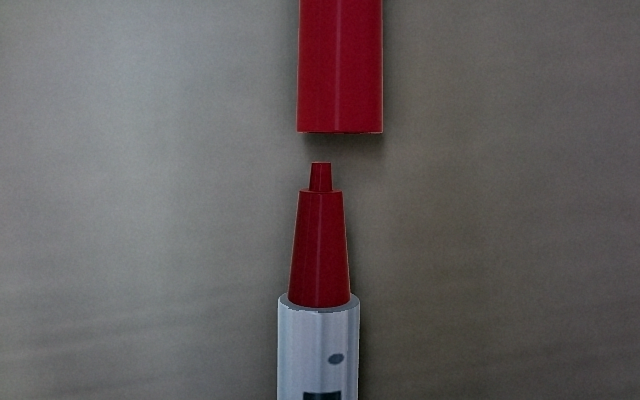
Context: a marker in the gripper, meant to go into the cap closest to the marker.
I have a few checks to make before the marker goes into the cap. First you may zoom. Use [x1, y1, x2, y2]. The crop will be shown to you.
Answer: [230, 50, 470, 290]
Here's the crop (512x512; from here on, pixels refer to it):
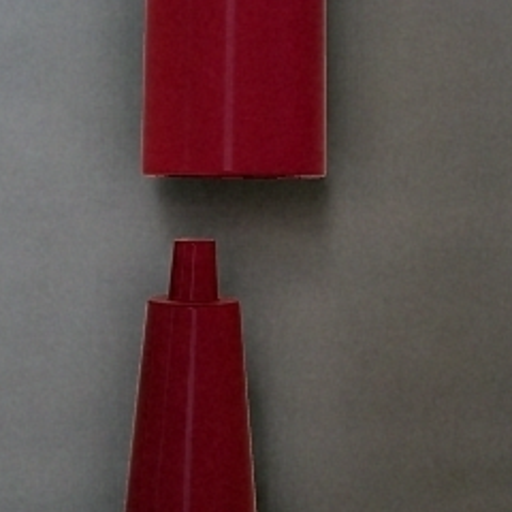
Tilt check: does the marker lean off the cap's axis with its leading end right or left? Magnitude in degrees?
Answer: right, 1°
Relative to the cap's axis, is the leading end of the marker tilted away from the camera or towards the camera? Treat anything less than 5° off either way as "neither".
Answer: neither
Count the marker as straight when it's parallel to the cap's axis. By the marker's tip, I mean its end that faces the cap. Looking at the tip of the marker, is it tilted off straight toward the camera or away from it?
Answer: Toward
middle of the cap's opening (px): (233, 176)
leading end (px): (194, 239)
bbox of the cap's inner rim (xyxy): [154, 174, 312, 178]
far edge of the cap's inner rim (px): (232, 177)
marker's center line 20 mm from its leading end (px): (190, 468)
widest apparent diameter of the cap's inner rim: 158 px
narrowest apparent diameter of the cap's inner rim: 3 px
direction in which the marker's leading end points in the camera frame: [0.02, -0.99, -0.15]
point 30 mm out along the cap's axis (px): (229, 503)
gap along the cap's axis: 6 mm
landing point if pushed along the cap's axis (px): (195, 174)
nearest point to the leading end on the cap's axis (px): (232, 237)
